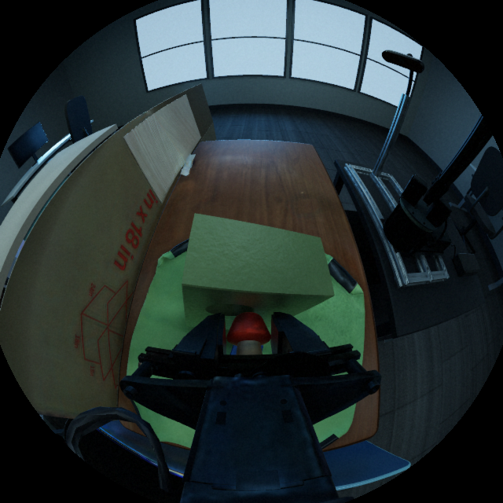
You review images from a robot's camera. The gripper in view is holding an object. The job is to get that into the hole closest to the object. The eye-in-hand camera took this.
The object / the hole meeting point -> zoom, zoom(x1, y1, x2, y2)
zoom(170, 260, 340, 430)
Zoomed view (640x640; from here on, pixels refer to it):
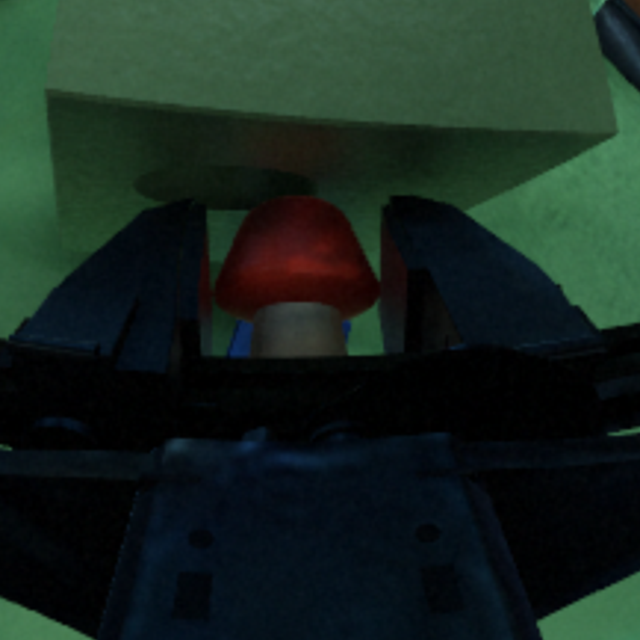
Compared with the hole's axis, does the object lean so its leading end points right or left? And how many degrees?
right, 1 degree
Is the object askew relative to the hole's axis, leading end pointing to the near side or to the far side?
far side
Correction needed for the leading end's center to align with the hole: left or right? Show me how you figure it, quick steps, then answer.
Leading end at (294, 209), hole at (225, 190)
Gap along the axis ≈ 3.3 mm
Pushed straight in, it lands at (294, 189)
Its miss has a component of 68.4 px right
Scale that way ≈ 5.92 px/mm
Offset = 68.4 / 5.92 = 11.6 mm
Answer: left
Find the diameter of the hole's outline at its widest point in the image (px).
187 px
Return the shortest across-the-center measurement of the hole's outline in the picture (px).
45 px
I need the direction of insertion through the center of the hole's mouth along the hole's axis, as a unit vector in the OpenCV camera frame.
[-0.03, -0.85, 0.53]
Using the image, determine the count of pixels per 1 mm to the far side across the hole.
1.4
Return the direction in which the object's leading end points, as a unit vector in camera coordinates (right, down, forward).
[-0.03, -0.68, 0.73]
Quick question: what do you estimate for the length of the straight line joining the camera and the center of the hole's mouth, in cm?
12.0 cm
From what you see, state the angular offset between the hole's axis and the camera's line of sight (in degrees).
76 degrees
